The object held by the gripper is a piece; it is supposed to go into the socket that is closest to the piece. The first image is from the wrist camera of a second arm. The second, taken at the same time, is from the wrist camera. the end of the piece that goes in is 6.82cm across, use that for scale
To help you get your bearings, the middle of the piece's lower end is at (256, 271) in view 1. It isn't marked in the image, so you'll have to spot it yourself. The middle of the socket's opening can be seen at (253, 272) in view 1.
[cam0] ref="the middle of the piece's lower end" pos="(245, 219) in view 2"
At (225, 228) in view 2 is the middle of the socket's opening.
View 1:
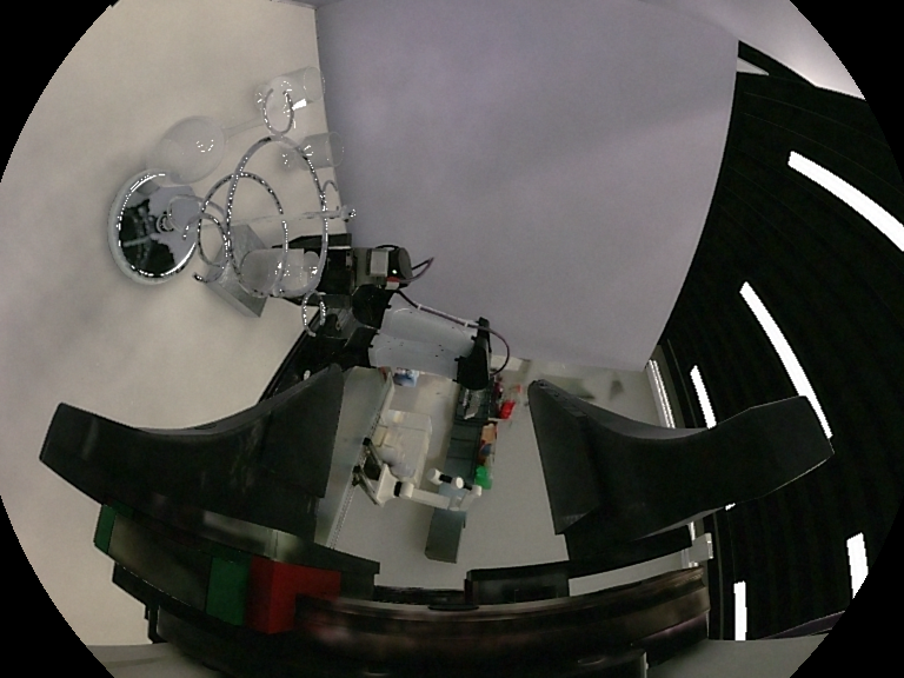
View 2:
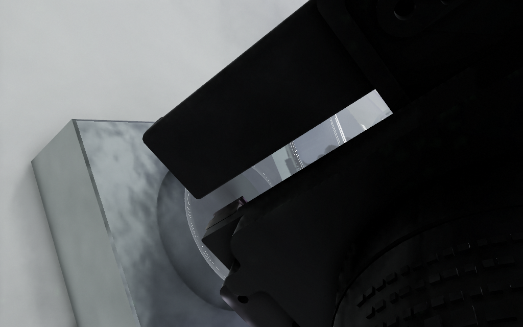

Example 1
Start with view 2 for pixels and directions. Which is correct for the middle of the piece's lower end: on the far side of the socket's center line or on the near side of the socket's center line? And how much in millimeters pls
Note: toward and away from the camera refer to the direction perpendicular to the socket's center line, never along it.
Far side, 3.7 mm

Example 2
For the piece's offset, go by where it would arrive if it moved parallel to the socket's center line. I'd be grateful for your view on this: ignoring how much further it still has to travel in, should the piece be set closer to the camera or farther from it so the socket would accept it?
closer

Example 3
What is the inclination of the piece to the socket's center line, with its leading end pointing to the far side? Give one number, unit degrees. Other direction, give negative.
-1

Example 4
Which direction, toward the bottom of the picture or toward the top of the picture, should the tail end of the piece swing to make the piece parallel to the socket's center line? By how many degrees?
0°
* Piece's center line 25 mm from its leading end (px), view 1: (267, 271)
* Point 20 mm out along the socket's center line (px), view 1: (261, 272)
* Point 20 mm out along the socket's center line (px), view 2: (256, 212)
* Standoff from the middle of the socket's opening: 9.7 mm
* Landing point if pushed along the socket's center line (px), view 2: (230, 227)
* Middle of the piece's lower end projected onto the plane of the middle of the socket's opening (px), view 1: (251, 271)

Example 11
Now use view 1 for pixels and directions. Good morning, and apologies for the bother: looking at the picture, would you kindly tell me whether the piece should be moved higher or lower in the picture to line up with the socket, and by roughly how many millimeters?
Lower, by 2.1 mm
